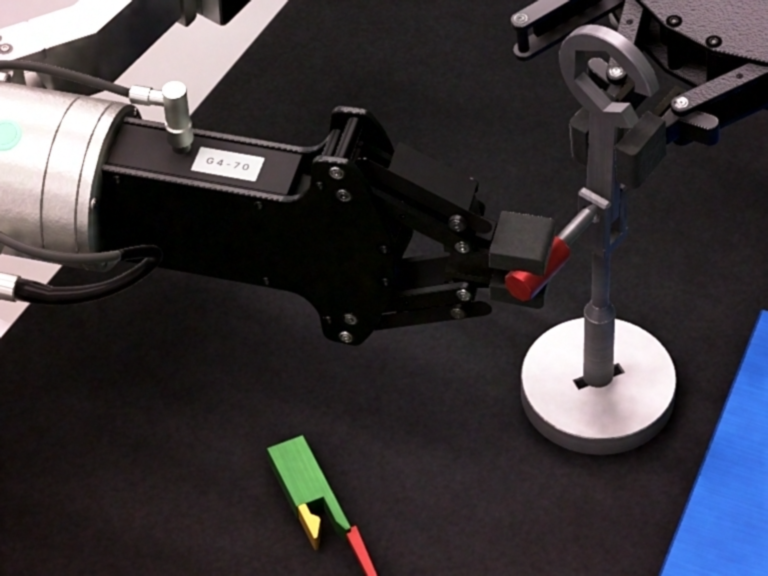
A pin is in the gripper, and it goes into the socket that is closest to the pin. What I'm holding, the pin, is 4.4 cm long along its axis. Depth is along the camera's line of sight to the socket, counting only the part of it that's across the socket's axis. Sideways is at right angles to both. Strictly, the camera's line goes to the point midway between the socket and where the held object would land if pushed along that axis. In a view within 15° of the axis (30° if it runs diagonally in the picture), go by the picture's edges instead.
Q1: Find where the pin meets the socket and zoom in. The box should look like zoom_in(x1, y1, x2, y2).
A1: zoom_in(520, 170, 620, 270)
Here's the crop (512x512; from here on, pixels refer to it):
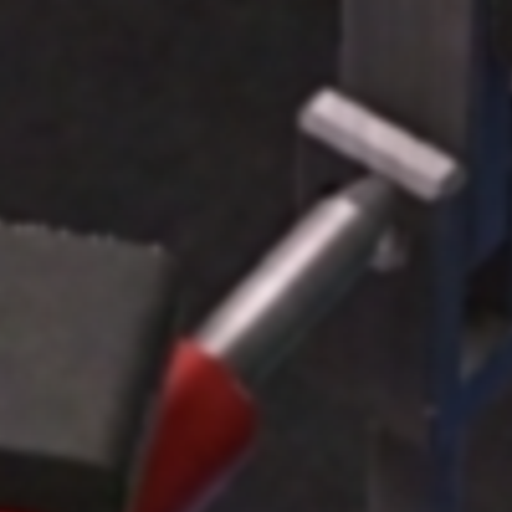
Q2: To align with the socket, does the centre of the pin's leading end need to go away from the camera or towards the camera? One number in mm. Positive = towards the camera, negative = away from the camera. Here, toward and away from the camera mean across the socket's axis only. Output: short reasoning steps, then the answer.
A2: Leading end at (385, 190), socket at (364, 224)
Gap along the axis ≈ 2.0 mm
Pushed straight in, it lands at (404, 171)
Its miss has a component of 64.7 px towards the camera
Scale that way ≈ 8.25 px/mm
Offset = 64.7 / 8.25 = 7.8 mm
Final answer: -7.8
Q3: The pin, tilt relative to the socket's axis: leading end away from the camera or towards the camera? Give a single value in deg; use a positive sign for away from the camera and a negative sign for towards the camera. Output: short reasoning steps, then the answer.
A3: If it were straight, the pin would be seen about 58° from end-on
It's seen about 54° from end-on
Its back end leans 58 - 54 = 4° towards the camera, so its leading end points away from the camera
Final answer: 4
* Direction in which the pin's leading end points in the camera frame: [0.61, -0.61, 0.51]
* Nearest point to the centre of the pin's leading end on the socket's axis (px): (346, 242)
